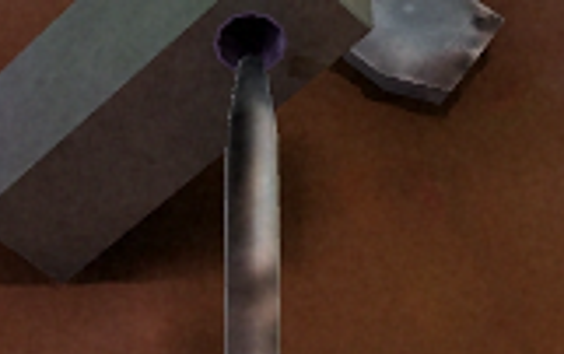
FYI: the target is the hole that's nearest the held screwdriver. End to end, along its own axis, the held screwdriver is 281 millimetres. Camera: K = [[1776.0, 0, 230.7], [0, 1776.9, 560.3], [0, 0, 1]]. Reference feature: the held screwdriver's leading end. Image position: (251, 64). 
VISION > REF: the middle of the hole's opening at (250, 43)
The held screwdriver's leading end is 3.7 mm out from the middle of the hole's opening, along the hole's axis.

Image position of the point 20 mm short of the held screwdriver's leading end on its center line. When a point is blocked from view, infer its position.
(255, 182)

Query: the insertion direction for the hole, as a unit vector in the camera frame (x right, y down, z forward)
[-0.01, -0.78, 0.62]

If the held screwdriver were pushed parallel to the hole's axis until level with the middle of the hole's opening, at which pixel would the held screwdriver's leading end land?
(250, 45)

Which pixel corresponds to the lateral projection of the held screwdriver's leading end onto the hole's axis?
(250, 61)

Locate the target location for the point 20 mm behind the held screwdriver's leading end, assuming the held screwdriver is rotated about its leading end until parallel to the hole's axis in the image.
(254, 170)

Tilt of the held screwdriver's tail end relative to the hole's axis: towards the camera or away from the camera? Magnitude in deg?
5° away

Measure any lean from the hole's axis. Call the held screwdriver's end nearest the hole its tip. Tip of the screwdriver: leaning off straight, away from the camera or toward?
Toward

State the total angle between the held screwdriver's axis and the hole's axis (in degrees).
5
